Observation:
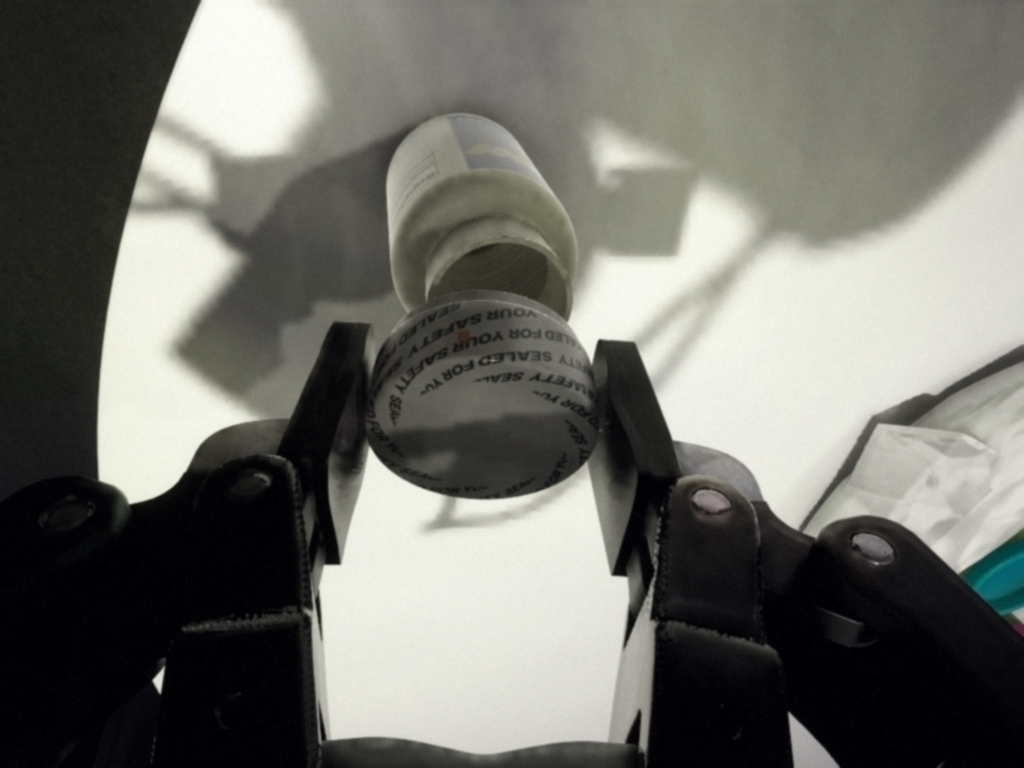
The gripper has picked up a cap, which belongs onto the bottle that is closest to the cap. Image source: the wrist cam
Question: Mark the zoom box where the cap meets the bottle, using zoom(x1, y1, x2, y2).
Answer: zoom(330, 180, 760, 610)
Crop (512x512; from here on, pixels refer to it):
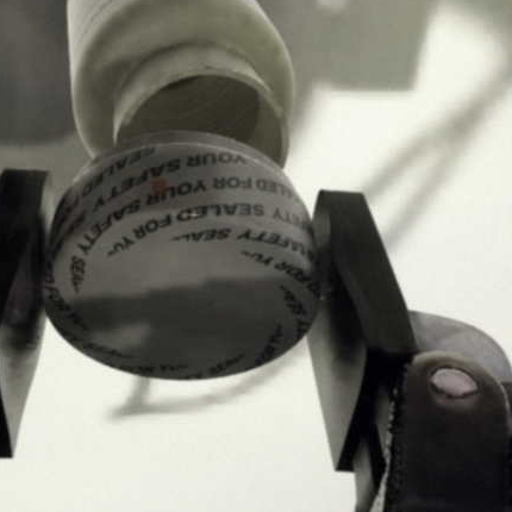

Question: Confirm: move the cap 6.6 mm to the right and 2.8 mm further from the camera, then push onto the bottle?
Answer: Not yet. Swing the cap's rear end 13° to the right and 11° nearer to the camera, pivoting on its leading end. Then make that move, and push it straight on.

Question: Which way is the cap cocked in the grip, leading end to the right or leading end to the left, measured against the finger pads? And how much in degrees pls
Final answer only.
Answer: 0°
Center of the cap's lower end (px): [184, 220]
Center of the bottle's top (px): [203, 152]
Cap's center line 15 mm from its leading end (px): [181, 296]
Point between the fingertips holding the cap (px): [184, 224]
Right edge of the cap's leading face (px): [301, 203]
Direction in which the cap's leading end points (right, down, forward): [0.00, -0.75, 0.66]
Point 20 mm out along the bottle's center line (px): [223, 210]
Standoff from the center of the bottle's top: 23.7 mm
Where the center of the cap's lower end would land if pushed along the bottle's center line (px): [165, 149]
